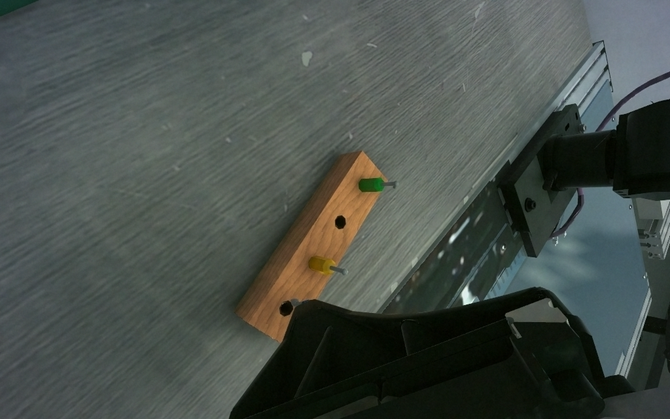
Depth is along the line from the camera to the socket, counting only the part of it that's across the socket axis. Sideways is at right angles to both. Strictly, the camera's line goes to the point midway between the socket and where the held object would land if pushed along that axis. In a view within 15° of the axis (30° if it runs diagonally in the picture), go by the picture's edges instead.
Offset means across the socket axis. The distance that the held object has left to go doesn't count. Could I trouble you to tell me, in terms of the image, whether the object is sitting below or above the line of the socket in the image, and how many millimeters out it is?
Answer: Above, 5 mm

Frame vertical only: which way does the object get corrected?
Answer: Toward the bottom

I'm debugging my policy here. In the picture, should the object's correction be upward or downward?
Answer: Downward
